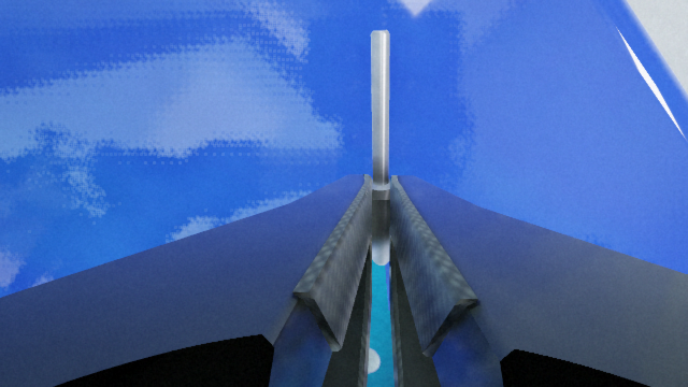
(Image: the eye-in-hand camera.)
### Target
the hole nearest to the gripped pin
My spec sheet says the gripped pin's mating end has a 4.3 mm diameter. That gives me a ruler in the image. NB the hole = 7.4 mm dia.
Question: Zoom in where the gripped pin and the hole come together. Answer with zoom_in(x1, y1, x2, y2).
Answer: zoom_in(230, 77, 540, 387)
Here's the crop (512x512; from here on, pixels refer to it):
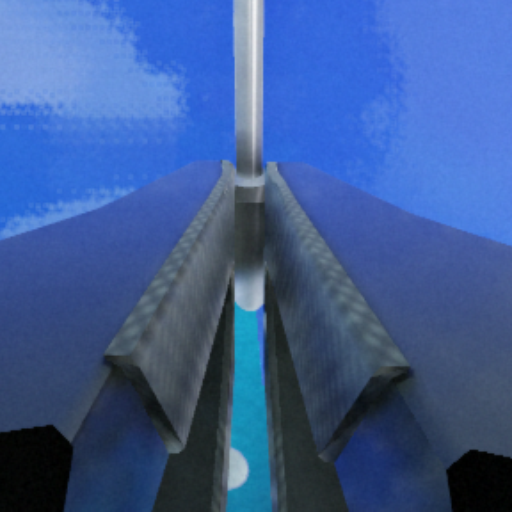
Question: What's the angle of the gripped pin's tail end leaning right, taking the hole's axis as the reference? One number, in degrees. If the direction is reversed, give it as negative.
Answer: -9
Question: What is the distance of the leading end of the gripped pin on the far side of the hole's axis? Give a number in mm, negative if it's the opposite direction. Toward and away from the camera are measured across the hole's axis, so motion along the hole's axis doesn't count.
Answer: 3.4
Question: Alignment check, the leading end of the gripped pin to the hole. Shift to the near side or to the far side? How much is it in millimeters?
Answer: Near side, 3.4 mm
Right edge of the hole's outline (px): (247, 472)
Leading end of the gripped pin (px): (249, 306)
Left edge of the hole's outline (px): (199, 460)
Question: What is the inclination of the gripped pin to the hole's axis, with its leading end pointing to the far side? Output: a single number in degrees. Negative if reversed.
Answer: 0
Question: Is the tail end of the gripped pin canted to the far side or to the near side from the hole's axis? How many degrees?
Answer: 0°
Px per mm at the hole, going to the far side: 5.5
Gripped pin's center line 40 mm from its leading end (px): (248, 2)
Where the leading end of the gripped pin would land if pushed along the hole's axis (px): (223, 448)
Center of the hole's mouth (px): (223, 466)
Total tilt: 9°
